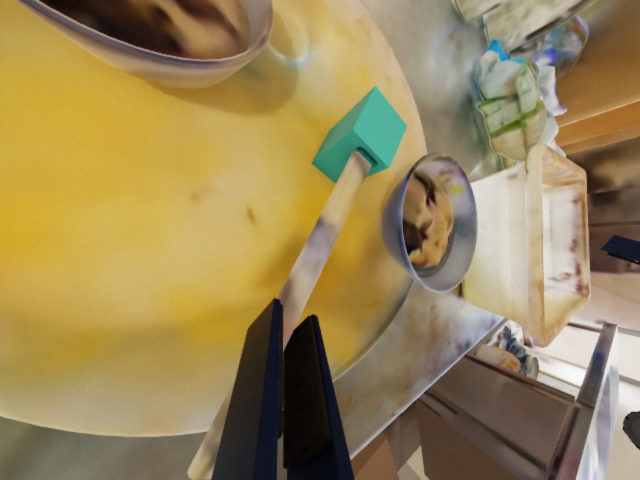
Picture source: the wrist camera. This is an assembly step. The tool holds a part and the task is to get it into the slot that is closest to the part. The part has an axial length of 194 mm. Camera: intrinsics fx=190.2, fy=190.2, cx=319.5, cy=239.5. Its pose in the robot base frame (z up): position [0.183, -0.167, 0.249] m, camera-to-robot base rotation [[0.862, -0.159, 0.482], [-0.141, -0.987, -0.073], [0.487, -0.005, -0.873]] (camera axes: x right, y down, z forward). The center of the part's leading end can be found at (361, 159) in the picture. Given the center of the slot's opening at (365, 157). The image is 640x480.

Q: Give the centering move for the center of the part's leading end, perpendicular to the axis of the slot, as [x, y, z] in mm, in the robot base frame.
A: [0.7, -0.6, 2.5]

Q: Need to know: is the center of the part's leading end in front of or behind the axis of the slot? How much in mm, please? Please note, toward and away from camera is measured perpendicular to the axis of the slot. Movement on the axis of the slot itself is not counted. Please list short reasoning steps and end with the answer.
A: Leading end at (361, 159), slot at (365, 157)
Gap along the axis ≈ 1.9 mm
Pushed straight in, it lands at (362, 157)
Its miss has a component of 1.8 px away from the viewer
Scale that way ≈ 0.99 px/mm
Offset = 1.8 / 0.99 = 1.8 mm
So: behind, 1.8 mm

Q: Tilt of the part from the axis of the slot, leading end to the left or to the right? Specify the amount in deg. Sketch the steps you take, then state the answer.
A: Leading end at (361, 159)
50 mm back along its center line: (333, 217)
If it were straight, that would be at (333, 218)
The difference has a component of 0.8 px to the left
At about 1.51 px/mm, that's 0.8 / 1.51 = 0.5 mm
Its tail end leans asin(0.5 / 50) = 1° that way, so its leading end points to the right
So: right, 1°

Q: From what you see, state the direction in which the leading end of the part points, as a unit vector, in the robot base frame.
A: [0.63, 0.78, 0.00]

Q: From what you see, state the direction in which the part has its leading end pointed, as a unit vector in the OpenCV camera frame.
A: [0.43, -0.87, 0.24]

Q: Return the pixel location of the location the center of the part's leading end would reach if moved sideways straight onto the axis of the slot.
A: (364, 159)

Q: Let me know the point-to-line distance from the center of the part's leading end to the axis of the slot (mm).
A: 2.6 mm
